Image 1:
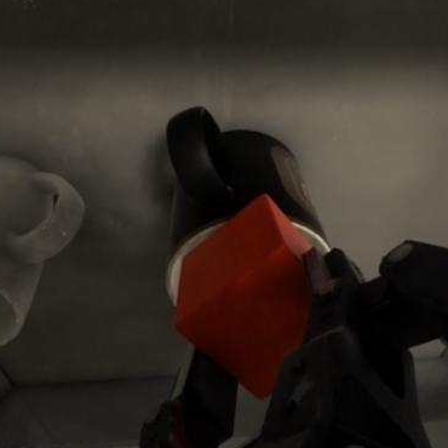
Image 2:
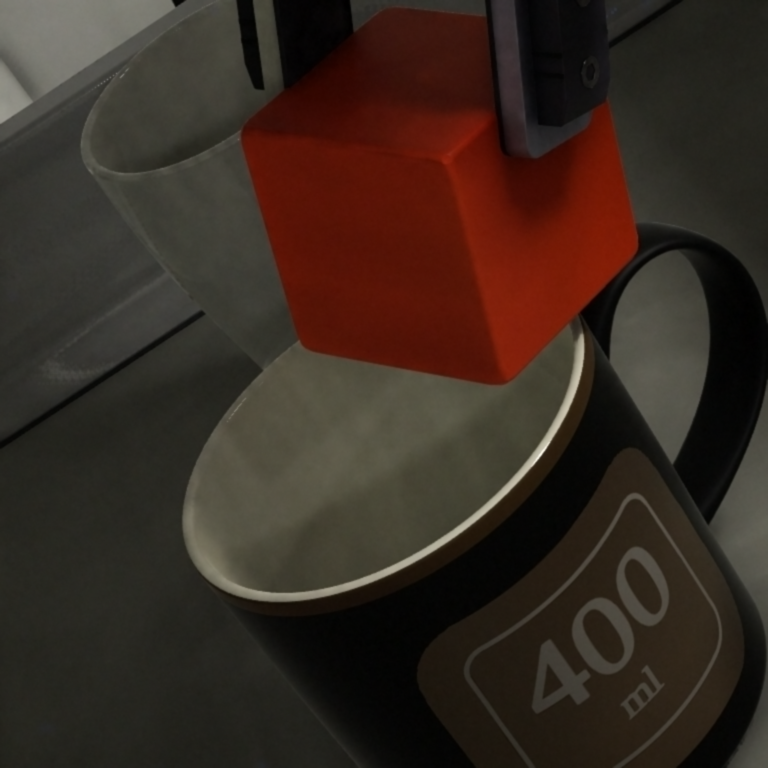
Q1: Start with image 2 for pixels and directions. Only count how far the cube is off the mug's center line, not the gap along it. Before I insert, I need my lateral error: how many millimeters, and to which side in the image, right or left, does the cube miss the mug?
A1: 28.8 mm, right
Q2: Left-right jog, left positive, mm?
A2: 28.8 mm
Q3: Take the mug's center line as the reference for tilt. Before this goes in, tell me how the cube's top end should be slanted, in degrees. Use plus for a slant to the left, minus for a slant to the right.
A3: +16°
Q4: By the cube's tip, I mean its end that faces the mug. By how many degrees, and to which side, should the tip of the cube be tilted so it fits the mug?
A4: 16° to the right
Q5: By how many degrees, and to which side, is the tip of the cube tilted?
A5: 16° to the left
